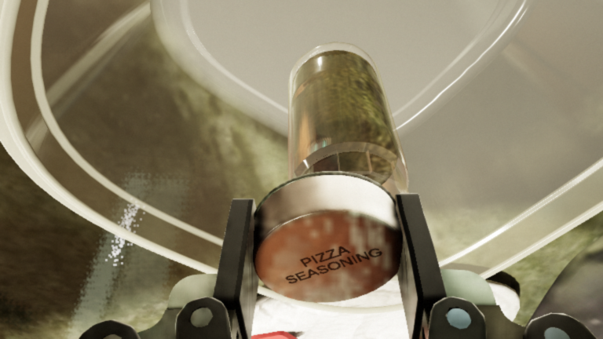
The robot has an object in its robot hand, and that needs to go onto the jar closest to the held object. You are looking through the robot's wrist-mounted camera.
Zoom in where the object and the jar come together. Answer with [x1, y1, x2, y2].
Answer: [170, 9, 500, 339]
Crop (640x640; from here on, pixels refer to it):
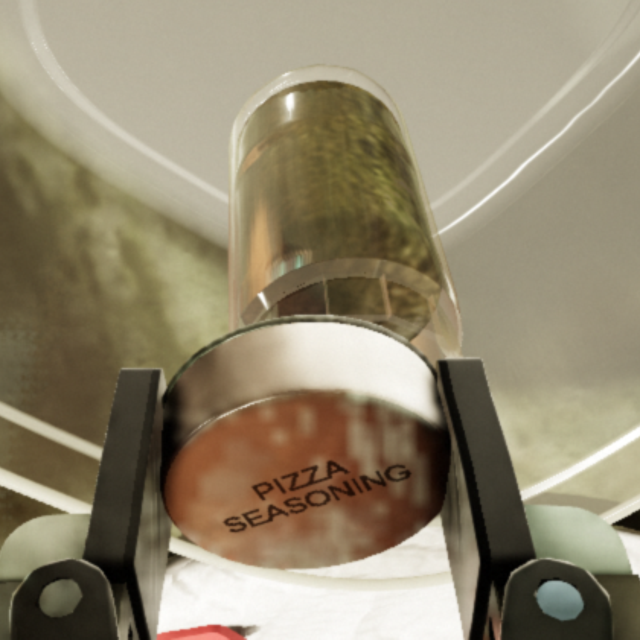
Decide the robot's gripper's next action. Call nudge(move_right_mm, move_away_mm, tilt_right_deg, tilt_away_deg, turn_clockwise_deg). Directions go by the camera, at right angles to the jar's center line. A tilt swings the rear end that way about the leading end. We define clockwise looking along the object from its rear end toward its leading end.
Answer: nudge(8.8, 4.6, -1, -1, 0)
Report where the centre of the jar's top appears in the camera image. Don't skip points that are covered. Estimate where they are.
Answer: [354, 399]
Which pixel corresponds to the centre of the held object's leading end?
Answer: [301, 416]
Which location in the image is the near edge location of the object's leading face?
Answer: [286, 312]
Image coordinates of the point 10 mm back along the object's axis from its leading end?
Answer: [306, 466]
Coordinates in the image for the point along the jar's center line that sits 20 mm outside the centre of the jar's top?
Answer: [368, 497]
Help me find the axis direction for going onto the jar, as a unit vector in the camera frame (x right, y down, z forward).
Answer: [-0.02, -0.66, 0.75]
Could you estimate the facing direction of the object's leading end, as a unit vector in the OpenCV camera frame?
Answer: [-0.04, -0.67, 0.74]
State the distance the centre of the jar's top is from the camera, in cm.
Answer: 15.0 cm
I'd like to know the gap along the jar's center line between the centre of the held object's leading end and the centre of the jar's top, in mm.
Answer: 6.7
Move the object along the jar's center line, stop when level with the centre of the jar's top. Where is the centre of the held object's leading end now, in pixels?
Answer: [298, 385]
